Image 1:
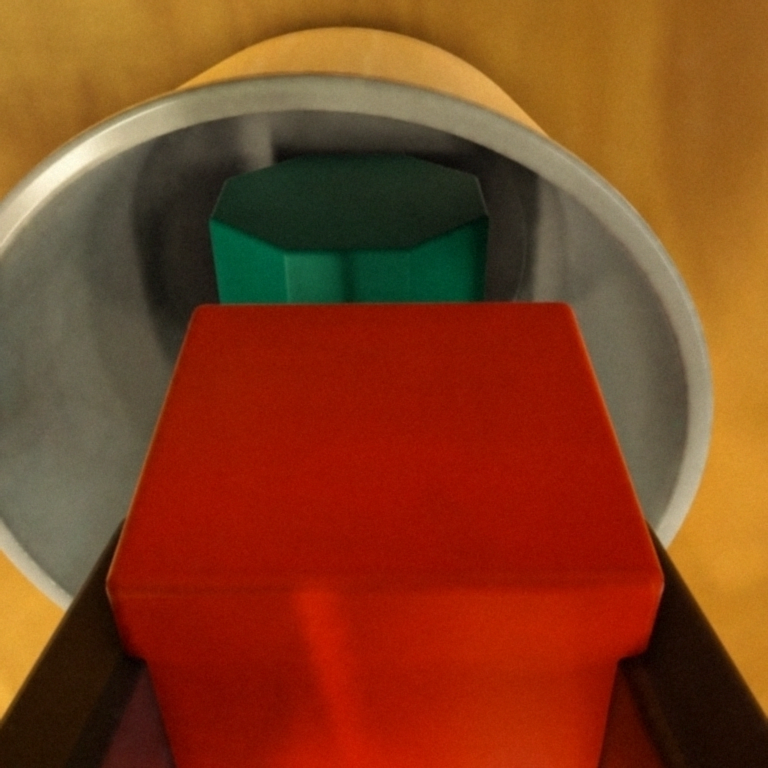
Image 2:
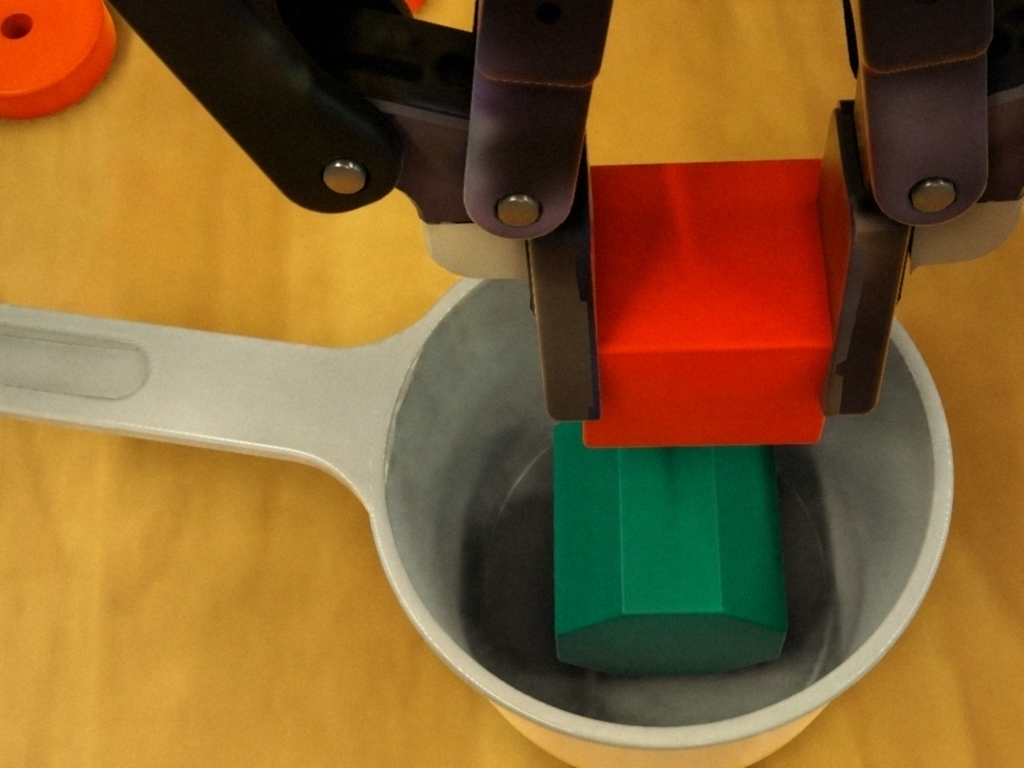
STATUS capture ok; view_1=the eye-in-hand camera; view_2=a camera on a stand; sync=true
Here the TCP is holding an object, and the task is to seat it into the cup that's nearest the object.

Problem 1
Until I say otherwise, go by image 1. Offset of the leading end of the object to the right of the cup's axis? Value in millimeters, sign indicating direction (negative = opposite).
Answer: 5.7

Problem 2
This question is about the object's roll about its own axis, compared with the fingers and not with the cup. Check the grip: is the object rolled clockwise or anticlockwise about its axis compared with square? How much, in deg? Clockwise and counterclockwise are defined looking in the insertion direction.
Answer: 0°

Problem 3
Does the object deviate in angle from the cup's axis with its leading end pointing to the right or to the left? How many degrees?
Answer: 1° left

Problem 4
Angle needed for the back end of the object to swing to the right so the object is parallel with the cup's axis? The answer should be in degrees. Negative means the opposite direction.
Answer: -1

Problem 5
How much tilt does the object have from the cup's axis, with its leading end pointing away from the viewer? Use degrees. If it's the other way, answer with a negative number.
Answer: 0

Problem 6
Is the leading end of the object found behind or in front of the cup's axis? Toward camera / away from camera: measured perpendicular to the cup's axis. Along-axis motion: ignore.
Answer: In front

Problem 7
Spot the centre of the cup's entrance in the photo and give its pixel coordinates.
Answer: [326, 470]

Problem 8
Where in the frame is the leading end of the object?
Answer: [383, 423]

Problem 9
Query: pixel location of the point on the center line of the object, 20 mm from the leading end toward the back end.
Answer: [384, 574]

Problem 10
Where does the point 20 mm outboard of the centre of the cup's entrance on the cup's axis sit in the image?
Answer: [311, 606]

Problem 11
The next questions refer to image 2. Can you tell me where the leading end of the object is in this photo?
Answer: [697, 360]

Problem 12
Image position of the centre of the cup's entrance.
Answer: [654, 454]

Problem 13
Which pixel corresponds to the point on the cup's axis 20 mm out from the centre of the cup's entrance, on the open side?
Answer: [654, 397]

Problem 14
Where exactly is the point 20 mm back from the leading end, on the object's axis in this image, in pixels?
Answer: [703, 295]

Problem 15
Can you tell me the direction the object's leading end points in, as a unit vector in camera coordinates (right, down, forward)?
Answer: [0.07, 0.43, 0.90]

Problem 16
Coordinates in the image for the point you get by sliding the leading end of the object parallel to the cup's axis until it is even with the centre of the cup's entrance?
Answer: [696, 381]

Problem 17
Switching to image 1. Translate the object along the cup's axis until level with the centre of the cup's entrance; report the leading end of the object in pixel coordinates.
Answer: [384, 383]
